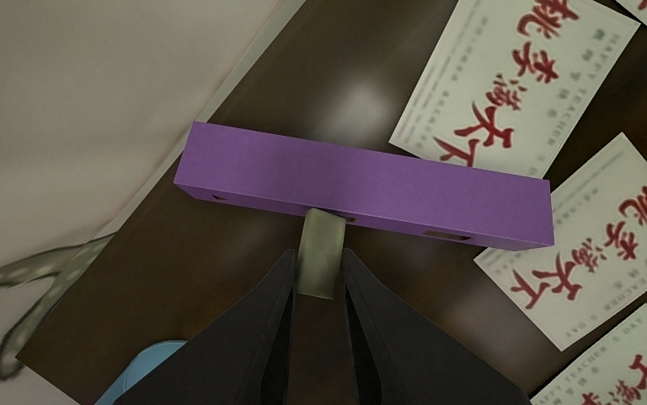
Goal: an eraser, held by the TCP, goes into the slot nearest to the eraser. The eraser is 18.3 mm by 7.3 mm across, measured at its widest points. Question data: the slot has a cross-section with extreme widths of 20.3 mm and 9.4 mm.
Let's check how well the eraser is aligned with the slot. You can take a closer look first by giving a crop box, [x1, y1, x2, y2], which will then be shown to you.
[270, 170, 410, 310]
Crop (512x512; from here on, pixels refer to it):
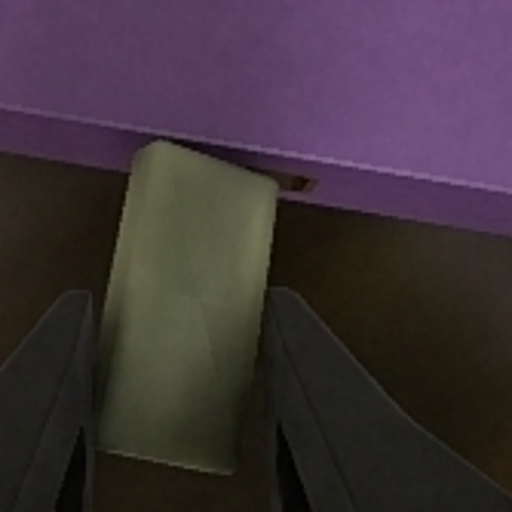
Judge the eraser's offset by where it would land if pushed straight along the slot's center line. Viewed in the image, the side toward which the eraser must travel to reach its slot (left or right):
Right
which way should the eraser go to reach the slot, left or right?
right
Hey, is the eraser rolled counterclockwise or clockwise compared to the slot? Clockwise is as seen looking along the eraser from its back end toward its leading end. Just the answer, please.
Clockwise
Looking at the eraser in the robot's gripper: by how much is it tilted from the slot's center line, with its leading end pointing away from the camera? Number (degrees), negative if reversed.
6
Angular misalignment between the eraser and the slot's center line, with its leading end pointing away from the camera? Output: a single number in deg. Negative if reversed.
6
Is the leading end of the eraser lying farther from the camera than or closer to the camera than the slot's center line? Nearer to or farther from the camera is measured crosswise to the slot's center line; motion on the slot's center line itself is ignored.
Closer
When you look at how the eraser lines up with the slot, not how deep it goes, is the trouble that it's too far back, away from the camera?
No
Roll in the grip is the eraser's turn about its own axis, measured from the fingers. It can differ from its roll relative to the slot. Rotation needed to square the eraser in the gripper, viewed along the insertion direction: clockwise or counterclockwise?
Counterclockwise
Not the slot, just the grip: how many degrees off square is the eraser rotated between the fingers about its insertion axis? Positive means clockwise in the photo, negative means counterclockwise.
27°
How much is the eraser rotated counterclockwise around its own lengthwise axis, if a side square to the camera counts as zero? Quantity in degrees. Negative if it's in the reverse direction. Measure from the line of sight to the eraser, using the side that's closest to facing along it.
-26
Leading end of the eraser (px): (208, 163)
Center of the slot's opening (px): (232, 173)
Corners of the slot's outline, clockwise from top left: (158, 152), (311, 178), (300, 192), (157, 168)
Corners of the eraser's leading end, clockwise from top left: (132, 148), (157, 134), (284, 178), (254, 190)
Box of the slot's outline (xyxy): [157, 152, 311, 192]
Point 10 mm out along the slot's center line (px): (221, 245)
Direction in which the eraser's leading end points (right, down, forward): [0.16, -0.91, 0.37]
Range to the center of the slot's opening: 13.5 cm
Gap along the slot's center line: 1.4 mm
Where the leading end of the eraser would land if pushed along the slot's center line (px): (210, 152)
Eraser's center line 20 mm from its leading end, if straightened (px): (183, 322)
